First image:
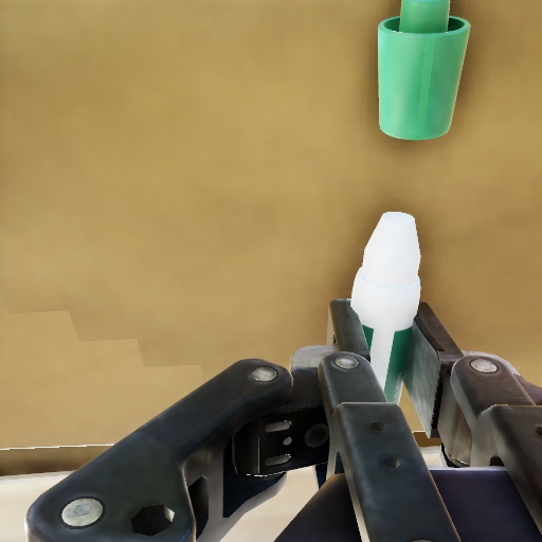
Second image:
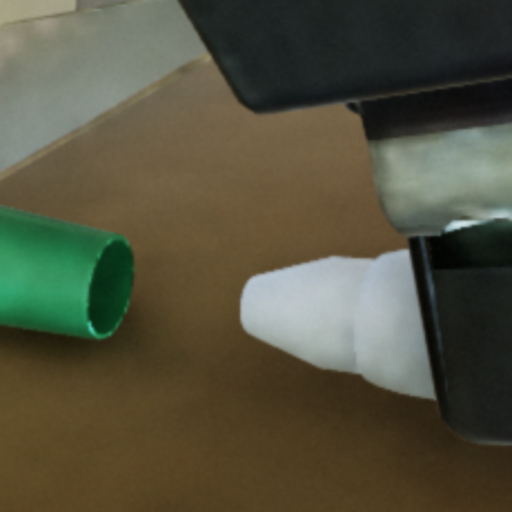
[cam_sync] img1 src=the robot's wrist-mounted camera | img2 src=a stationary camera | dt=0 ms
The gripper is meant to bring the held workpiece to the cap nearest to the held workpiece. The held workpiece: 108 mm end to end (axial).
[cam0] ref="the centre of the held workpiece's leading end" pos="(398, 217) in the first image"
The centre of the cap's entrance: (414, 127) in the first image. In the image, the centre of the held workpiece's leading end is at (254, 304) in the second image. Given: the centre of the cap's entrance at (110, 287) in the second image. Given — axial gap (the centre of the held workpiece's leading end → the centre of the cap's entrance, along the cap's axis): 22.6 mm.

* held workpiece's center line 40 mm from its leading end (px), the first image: (376, 348)
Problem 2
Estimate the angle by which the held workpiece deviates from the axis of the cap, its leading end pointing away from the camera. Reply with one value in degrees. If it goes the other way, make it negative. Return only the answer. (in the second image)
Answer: 9
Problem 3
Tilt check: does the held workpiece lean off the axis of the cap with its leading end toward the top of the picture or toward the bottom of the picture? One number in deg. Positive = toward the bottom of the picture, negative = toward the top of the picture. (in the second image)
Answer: 4
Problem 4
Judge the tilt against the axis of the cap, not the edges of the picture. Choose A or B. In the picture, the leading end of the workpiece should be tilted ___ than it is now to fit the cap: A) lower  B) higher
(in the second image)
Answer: B
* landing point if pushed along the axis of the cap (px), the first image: (405, 132)
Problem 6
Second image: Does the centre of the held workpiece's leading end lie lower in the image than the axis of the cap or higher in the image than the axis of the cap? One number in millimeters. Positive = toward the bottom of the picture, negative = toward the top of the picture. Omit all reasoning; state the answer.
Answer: -1
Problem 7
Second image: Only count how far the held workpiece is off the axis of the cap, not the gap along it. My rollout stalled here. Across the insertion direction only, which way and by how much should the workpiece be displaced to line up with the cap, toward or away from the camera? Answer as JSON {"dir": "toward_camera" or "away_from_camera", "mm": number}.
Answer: {"dir": "away_from_camera", "mm": 4}
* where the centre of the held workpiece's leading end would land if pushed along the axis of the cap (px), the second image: (102, 275)
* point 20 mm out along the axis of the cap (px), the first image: (407, 202)
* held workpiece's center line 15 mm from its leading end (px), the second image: (368, 316)
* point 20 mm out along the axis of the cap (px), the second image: (242, 313)
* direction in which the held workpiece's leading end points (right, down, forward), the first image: [0.06, -0.89, -0.45]
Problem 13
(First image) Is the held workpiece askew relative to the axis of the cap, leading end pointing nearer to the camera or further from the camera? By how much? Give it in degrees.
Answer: further, 9°
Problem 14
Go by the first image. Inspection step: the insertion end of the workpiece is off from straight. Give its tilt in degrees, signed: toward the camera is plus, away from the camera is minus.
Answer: -9°
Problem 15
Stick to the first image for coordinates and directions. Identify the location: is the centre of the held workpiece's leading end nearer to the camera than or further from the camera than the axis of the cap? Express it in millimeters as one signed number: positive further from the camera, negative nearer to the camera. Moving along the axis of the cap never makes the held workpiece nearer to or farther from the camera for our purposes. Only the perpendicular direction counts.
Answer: -3
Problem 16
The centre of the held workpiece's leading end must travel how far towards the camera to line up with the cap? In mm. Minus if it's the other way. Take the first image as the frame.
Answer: -3
